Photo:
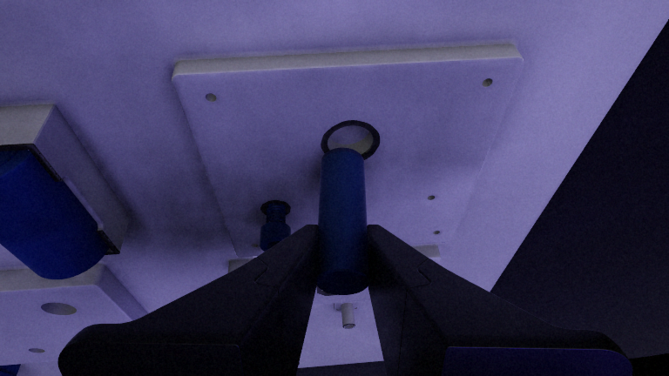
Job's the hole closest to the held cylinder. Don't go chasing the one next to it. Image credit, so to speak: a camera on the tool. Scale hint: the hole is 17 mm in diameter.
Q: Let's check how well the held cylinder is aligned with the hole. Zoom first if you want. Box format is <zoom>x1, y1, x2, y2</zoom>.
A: <zoom>220, 40, 460, 280</zoom>
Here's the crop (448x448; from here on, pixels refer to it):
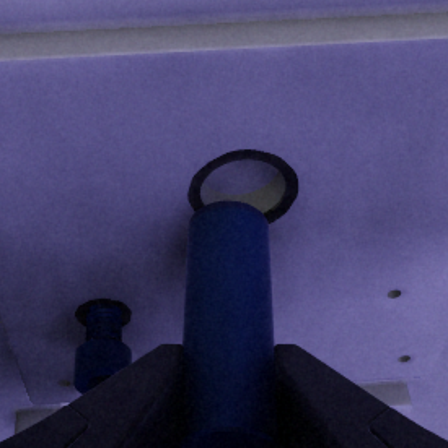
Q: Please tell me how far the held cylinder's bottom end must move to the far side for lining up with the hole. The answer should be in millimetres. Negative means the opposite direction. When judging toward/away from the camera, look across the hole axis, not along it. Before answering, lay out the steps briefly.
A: Leading end at [228, 227], hole at [243, 192]
Gap along the axis ≈ 4.7 mm
Pushed straight in, it lands at [226, 210]
Its miss has a component of 16.3 px to the far side
Scale that way ≈ 3.5 px/mm
Offset = 16.3 / 3.5 = 4.7 mm
Answer: -4.7
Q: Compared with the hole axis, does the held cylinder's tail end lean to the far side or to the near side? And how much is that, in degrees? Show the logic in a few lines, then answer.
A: Leading end at [228, 227]
30 mm back along its center line: [228, 352]
If it were straight, that would be at [244, 353]
The difference has a component of 2.4 px to the near side
At about 3.17 px/mm, that's 2.4 / 3.17 = 0.8 mm
Its tail end leans asin(0.8 / 30) = 2° that way, so its leading end points to the far side
Answer: Near side, 2°
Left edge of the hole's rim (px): [200, 198]
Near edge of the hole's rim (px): [239, 159]
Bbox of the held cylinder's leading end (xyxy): [188, 198, 268, 254]
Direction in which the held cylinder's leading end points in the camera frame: [0.02, -0.76, 0.65]
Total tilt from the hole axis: 6°
